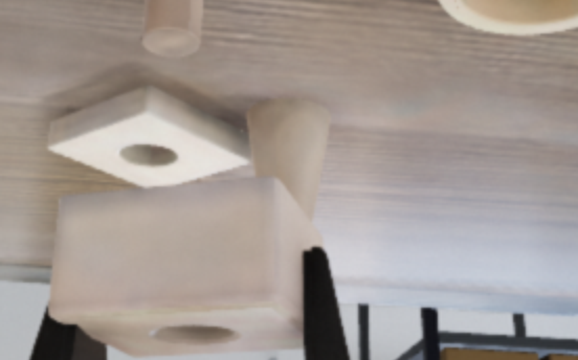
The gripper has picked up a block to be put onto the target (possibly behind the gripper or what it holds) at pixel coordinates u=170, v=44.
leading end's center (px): (198, 218)
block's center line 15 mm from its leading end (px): (195, 328)
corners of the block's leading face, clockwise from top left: (55, 194), (278, 173), (325, 239), (136, 254)
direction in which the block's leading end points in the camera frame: [0.00, -0.87, 0.49]
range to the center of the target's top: 13.8 cm
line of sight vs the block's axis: 72 degrees
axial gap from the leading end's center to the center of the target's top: 24.0 mm
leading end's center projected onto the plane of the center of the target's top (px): (208, 66)
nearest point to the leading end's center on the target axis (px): (157, 200)
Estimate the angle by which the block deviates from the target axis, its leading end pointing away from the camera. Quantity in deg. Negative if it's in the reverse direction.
-1
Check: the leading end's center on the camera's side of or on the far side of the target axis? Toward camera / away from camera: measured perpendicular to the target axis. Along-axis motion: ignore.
far side
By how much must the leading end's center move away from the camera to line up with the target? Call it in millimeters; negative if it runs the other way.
-6.2
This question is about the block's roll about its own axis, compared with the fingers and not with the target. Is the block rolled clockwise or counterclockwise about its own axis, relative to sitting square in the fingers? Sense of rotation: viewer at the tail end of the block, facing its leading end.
counterclockwise
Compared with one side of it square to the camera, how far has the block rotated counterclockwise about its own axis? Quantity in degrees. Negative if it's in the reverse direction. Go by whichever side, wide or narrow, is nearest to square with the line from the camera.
+19
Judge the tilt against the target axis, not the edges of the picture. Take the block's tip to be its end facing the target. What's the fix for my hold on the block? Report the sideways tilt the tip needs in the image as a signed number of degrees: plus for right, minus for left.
2°
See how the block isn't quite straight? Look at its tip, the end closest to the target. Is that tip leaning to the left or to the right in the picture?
Left
